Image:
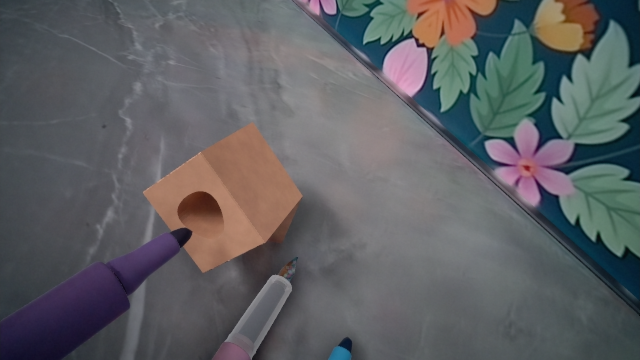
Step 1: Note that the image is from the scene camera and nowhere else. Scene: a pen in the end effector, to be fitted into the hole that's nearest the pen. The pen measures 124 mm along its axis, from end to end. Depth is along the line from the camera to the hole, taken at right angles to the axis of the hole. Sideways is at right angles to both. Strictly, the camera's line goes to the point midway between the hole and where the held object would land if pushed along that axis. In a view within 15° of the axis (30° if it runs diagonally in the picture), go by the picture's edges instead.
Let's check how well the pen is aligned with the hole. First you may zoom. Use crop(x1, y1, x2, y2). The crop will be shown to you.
crop(10, 70, 300, 360)
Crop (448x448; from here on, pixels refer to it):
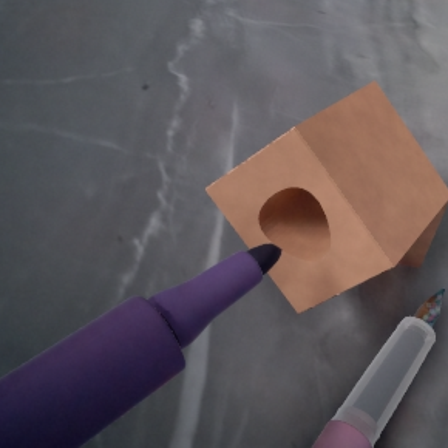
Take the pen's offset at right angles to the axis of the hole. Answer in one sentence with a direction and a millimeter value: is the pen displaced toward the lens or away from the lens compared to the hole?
It is displaced 3.8 mm toward the lens.
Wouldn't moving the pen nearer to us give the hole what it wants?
No
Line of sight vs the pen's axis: 66°
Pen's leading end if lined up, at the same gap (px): x=265, y=250
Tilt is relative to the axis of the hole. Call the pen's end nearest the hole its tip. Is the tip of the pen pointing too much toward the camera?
Yes
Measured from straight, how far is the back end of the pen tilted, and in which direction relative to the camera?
21°, away from the camera
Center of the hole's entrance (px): x=296, y=225
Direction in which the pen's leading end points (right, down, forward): [0.58, -0.46, 0.67]
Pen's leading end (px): x=281, y=247
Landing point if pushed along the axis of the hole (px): x=311, y=221
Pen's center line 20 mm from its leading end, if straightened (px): x=214, y=303
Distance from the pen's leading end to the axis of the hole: 4.0 mm
